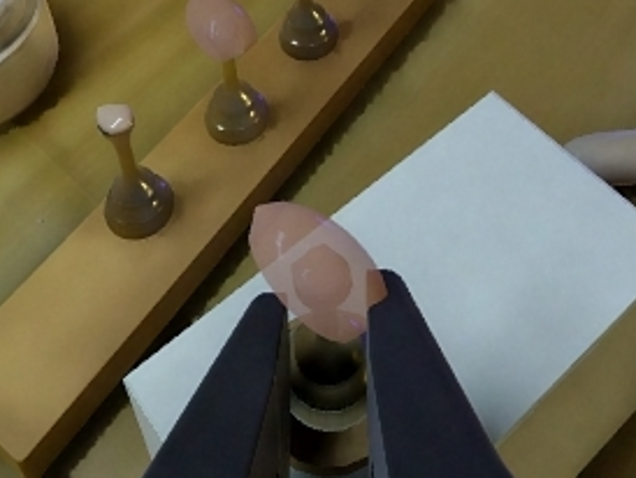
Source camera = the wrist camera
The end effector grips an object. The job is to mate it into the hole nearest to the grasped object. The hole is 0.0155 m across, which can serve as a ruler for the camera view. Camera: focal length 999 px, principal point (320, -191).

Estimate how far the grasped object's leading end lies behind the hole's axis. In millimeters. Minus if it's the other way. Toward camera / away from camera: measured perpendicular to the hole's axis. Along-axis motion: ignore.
-0.3
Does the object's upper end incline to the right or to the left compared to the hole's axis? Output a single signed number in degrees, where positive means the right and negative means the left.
+0.4
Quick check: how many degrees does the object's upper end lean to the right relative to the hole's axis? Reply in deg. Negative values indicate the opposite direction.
+0.4
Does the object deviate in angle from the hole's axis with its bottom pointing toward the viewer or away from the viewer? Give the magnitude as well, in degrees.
5.3 degrees away
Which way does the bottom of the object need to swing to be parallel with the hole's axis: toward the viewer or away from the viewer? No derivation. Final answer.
Toward
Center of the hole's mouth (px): (329, 387)
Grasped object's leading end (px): (330, 373)
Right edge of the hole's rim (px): (400, 377)
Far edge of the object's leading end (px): (324, 318)
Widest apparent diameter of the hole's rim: 151 px
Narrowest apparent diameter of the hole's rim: 142 px
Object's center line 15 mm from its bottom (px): (325, 313)
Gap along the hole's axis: 3.7 mm
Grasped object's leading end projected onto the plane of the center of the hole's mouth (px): (332, 390)
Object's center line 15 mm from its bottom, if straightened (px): (322, 299)
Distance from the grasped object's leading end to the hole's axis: 0.4 mm
